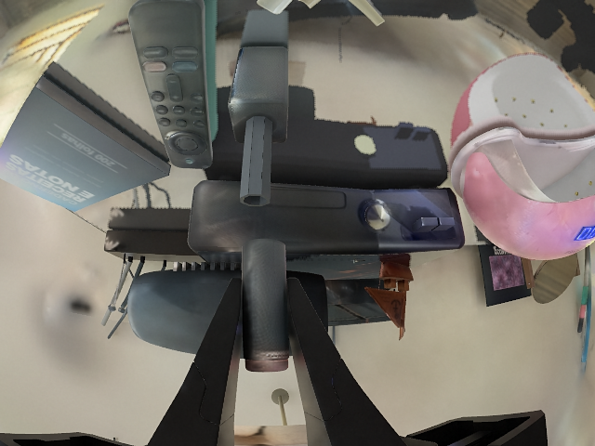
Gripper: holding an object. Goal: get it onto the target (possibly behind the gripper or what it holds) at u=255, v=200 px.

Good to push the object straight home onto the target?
No. Tilt the object's tail end 8° further from the camera, pivoting on its leading end. Shift the object 4 mm to the left and 3 mm nearer to the camera. Then guide it straight on.
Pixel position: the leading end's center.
(263, 247)
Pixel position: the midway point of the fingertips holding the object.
(267, 280)
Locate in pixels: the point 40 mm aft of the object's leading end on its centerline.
(266, 350)
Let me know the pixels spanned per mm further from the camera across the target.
1.0
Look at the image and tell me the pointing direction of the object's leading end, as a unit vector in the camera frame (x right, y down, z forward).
[-0.06, -0.90, 0.44]
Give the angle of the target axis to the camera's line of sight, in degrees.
66°
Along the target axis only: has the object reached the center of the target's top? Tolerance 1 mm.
no
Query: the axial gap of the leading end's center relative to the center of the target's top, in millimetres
18 mm
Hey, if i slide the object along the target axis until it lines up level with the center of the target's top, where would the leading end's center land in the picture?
(264, 204)
